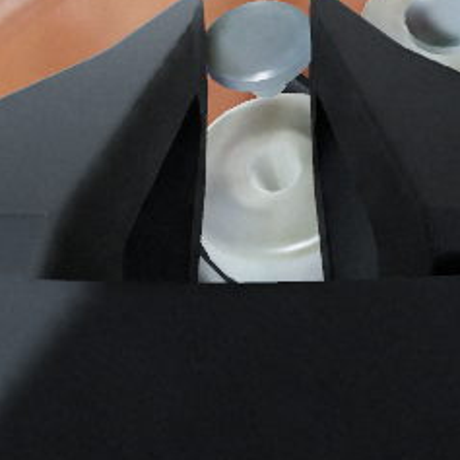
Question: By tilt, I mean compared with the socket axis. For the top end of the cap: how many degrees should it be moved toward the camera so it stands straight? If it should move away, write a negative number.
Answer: +4°
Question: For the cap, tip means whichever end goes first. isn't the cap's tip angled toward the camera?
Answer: yes
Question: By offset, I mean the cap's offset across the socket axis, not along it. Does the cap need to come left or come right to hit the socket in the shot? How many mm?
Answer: Left, 3.1 mm
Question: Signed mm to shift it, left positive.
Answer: 3.1 mm
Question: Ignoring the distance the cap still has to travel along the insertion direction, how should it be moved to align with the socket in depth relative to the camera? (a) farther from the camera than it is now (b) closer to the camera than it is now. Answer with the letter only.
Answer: a
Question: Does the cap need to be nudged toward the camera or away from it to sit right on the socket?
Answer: Away from it
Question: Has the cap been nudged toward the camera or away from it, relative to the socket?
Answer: Toward it
